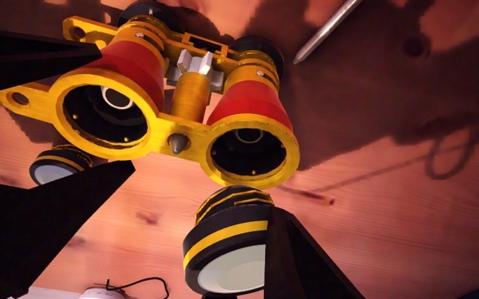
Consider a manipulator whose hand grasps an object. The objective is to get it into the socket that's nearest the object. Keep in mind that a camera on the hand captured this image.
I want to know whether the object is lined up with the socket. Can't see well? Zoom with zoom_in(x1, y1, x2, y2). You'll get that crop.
zoom_in(120, 89, 330, 299)
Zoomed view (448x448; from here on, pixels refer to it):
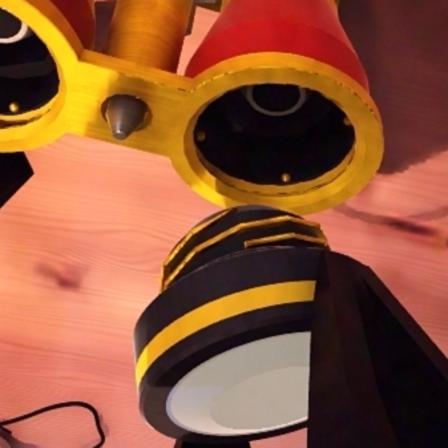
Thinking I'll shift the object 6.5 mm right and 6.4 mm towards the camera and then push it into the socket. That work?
Not yet. Swing the object's tail end 15 degrees left, pivoting on its leading end. Then make that move, and slide it straight in.
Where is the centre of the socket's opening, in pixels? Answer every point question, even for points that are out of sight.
[273, 151]
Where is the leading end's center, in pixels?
[239, 242]
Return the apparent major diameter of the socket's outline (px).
177 px
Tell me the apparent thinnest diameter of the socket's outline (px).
121 px
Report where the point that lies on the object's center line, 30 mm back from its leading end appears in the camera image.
[268, 364]
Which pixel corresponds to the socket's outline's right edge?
[362, 157]
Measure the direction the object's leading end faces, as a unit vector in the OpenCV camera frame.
[-0.21, -0.69, 0.69]
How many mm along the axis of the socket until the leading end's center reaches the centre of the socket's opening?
23.5 mm
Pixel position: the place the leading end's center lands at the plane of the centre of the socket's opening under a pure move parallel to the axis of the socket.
[246, 166]
